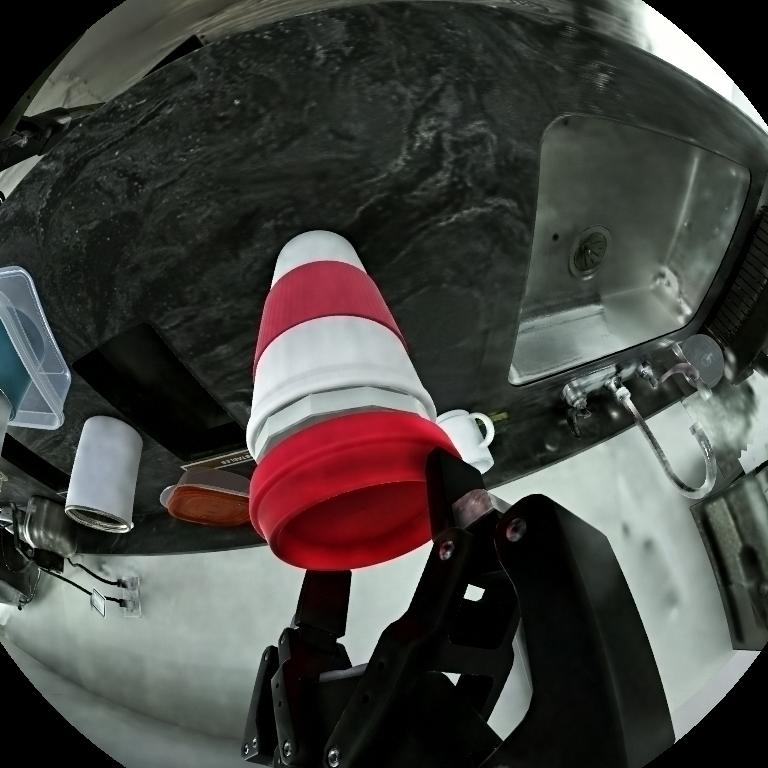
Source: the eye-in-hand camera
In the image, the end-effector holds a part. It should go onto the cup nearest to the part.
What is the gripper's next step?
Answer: Swing the part's rear end 4° to the left and 12° away from the viewer, pivoting on its leading end. Then slide it straight on.

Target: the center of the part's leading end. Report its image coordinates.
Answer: (356, 488)

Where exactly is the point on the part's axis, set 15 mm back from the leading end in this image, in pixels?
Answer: (365, 518)

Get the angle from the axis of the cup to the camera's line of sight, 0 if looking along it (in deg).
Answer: 64

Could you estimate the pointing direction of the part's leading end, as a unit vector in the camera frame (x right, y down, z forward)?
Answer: [-0.28, -0.60, 0.74]

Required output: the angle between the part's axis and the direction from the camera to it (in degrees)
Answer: 58

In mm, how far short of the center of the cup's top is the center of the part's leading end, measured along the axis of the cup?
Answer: 14.5 mm

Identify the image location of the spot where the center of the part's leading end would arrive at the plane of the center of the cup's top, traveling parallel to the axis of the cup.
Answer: (350, 459)
